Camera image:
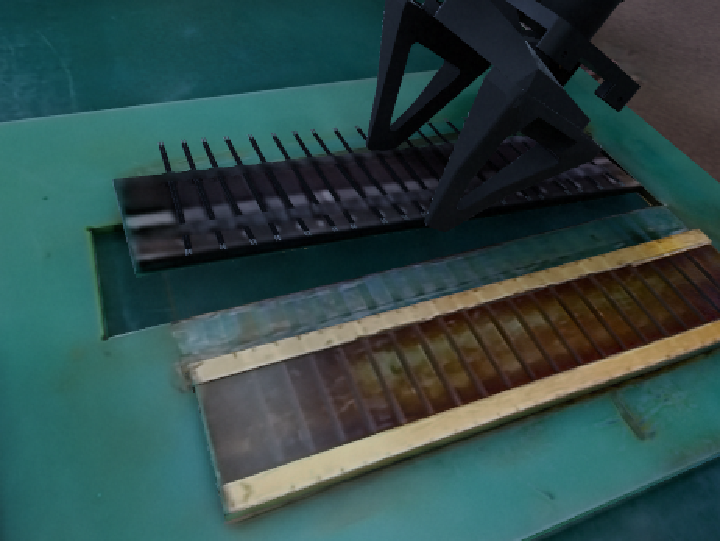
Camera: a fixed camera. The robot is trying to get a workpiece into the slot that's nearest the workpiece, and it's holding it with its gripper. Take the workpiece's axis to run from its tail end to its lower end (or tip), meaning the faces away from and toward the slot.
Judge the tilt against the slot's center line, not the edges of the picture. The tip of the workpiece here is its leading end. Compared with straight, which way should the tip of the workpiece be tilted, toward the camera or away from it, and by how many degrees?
Away from the camera, 7°
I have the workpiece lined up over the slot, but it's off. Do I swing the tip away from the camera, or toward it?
Away from the camera.
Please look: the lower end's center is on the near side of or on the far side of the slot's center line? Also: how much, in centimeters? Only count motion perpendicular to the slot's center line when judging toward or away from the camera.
0.03 cm to the near side
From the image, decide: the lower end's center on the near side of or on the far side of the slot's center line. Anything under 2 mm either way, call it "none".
none
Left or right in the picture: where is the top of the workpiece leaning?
Right
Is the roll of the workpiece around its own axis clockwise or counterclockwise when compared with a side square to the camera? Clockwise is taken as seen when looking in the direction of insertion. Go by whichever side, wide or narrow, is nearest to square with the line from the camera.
counterclockwise
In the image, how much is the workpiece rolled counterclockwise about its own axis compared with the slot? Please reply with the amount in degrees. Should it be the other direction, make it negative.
2
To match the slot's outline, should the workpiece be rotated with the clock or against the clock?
with
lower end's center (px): (408, 188)
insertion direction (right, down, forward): [-0.11, 0.71, 0.70]
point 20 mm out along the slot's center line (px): (407, 185)
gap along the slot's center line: 1.87 cm
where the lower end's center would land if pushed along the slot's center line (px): (403, 215)
